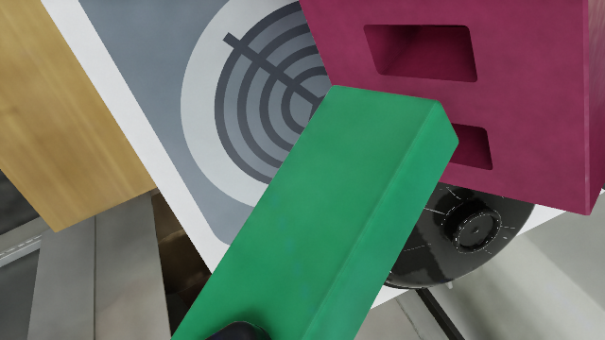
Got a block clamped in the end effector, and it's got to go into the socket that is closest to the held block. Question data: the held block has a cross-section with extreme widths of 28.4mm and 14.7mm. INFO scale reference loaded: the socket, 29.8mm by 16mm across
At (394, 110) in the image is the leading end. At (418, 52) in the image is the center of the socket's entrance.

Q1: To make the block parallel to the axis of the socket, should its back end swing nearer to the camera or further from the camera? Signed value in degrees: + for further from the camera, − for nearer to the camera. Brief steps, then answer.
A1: If it were straight, the block would be seen about 51° from end-on
It's seen about 64° from end-on
Its back end leans 64 - 51 = 13° further from the camera, so its leading end points nearer to the camera
=> -13

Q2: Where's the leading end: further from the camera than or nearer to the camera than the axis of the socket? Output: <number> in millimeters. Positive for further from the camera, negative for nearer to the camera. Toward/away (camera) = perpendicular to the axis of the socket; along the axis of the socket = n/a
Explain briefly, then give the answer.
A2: Leading end at (394, 110), socket at (418, 52)
Gap along the axis ≈ 24.3 mm
Pushed straight in, it lands at (444, 47)
Its miss has a component of 20.2 px nearer to the camera
Scale that way ≈ 3.06 px/mm
Offset = 20.2 / 3.06 = 6.6 mm
=> -6.6

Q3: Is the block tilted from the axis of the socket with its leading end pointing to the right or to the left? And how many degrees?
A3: Left, 8°

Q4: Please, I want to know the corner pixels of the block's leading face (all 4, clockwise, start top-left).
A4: (331, 81), (441, 97), (462, 140), (358, 119)

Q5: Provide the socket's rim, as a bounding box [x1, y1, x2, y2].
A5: [361, 24, 478, 83]

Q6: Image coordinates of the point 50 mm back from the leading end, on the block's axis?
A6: (275, 312)

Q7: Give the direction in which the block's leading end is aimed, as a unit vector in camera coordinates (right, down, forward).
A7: [0.51, -0.82, 0.26]
